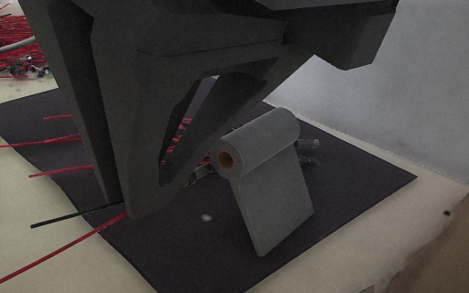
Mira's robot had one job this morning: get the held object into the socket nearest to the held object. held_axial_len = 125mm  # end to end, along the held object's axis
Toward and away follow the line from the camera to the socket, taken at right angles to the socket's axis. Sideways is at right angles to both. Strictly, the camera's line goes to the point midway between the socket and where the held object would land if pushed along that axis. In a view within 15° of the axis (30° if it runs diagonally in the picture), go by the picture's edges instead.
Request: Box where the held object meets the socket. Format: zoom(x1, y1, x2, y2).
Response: zoom(160, 120, 260, 220)
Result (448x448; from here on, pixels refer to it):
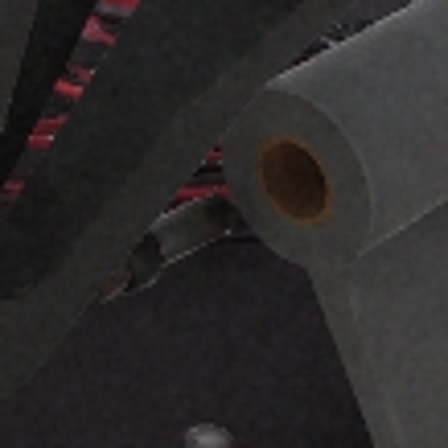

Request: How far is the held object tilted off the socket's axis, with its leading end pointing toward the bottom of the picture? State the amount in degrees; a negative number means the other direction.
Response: 3

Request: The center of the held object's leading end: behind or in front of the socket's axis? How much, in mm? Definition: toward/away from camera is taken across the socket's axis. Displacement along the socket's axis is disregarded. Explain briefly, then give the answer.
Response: Leading end at (225,209), socket at (294,180)
Gap along the axis ≈ 0.4 mm
Pushed straight in, it lands at (228,207)
Its miss has a component of 70.4 px away from the viewer
Scale that way ≈ 7.55 px/mm
Offset = 70.4 / 7.55 = 9.3 mm
Answer: behind, 9.3 mm

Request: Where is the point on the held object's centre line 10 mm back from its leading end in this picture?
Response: (149,246)

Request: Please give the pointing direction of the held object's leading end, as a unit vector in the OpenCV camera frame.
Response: [0.61, -0.29, 0.74]

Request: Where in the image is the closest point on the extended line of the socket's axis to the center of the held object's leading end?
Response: (290,182)

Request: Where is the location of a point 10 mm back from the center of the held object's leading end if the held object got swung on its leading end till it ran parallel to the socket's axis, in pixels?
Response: (147,255)

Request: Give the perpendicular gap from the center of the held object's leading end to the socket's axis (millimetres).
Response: 9.4 mm
